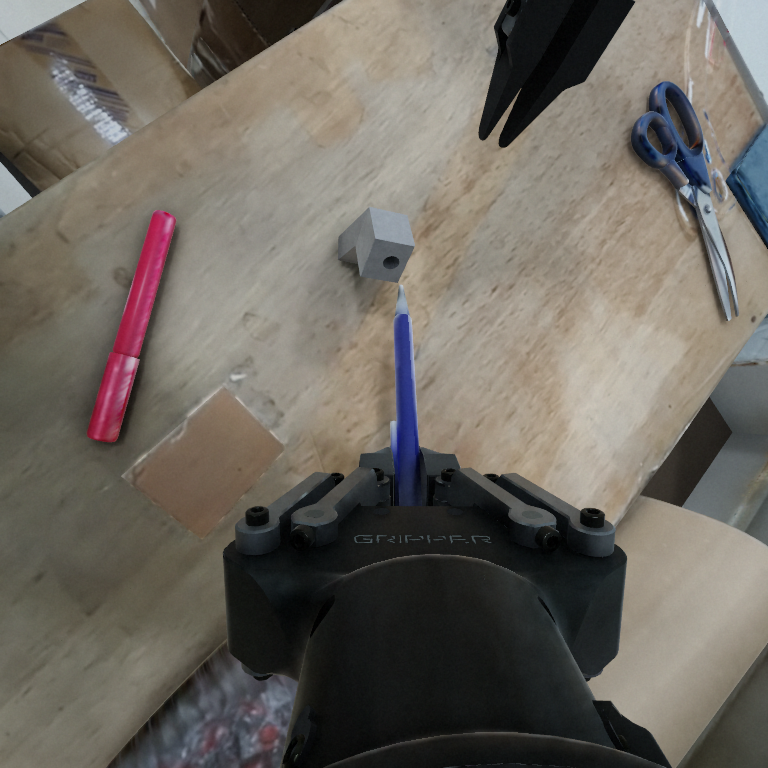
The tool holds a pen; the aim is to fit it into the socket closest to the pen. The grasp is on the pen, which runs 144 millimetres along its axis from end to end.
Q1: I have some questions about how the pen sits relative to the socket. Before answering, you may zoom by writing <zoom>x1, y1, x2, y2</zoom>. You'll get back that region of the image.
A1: <zoom>340, 220, 480, 360</zoom>
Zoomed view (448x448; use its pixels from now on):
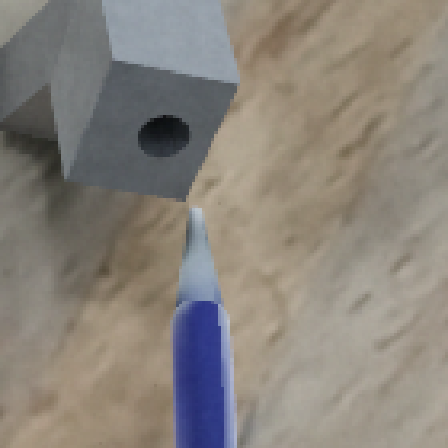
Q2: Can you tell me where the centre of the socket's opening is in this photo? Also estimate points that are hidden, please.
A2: (163, 136)
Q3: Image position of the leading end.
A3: (195, 210)
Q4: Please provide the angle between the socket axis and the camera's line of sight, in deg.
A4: 41°
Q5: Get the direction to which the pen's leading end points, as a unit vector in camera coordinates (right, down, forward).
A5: [-0.02, -0.84, 0.55]
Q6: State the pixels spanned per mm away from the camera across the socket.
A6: 4.3
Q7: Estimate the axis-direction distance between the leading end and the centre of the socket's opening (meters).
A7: 0.025 m
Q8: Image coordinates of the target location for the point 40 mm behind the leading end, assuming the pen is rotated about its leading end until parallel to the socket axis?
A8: (234, 388)
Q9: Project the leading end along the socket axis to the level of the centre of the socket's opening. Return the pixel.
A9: (174, 113)
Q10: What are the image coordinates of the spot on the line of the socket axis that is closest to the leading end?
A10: (184, 234)
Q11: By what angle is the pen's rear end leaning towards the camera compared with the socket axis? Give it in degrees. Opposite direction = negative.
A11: -2
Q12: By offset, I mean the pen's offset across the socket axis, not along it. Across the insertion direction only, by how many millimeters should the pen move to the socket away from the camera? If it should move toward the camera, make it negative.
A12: +5 mm
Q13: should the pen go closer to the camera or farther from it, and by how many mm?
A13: farther from the camera, 5 mm
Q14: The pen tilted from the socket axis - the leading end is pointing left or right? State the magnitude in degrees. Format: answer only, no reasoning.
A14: right, 7°
